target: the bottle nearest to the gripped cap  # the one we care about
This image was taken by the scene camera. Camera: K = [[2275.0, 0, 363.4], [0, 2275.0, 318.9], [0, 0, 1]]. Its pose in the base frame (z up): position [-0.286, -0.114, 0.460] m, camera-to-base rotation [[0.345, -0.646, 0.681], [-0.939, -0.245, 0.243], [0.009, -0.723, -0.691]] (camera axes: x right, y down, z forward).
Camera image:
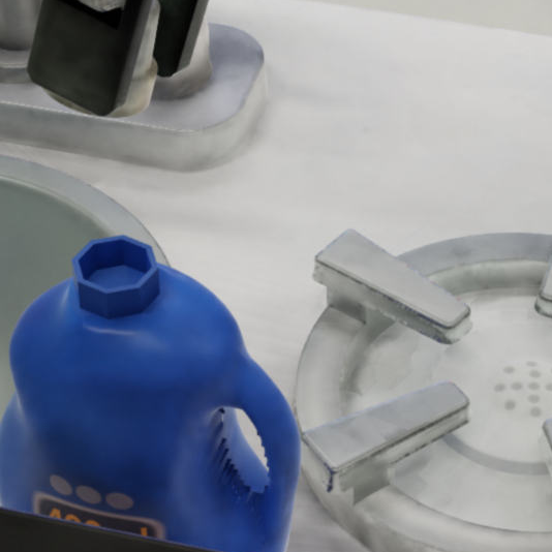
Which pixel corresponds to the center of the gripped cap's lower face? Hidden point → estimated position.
[93, 90]
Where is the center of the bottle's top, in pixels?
[114, 263]
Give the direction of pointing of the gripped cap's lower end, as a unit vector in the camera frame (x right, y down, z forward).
[-0.28, 0.82, 0.50]
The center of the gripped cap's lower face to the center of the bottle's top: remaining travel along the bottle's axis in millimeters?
39.6 mm
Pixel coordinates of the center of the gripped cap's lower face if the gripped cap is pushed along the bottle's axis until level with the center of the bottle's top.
[106, 226]
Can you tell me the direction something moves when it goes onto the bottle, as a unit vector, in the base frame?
[0.00, 0.00, -1.00]
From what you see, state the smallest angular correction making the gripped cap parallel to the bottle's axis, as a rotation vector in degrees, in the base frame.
[-11, -17, 0]
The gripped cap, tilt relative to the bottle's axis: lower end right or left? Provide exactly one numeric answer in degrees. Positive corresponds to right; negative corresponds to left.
-17.5
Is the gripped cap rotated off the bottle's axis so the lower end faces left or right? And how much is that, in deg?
17.5 degrees left
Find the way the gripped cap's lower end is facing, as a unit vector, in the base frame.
[-0.29, 0.19, -0.94]
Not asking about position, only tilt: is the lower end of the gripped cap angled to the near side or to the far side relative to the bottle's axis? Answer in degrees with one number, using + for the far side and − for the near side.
-9.8
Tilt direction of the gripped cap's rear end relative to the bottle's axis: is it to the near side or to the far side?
far side
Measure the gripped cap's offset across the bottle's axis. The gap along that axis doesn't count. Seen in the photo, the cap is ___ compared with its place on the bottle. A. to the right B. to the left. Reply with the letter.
B
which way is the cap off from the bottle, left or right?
left
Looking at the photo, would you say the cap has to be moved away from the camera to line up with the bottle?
No
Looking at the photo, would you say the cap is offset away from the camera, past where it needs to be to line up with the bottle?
Yes
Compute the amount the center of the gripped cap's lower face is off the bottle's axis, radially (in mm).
13.1
